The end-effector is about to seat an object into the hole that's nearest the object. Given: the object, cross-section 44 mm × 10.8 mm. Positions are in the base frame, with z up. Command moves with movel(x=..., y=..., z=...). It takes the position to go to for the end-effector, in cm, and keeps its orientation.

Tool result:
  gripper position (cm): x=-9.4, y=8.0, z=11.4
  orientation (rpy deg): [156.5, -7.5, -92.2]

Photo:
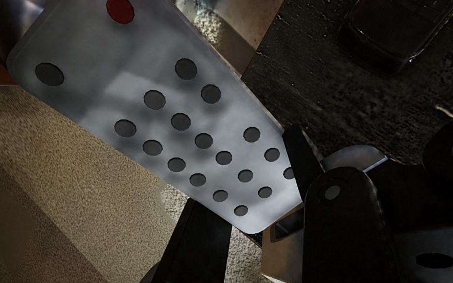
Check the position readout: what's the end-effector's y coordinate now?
8.0 cm
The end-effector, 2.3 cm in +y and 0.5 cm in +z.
movel(x=-9.4, y=10.3, z=11.9)
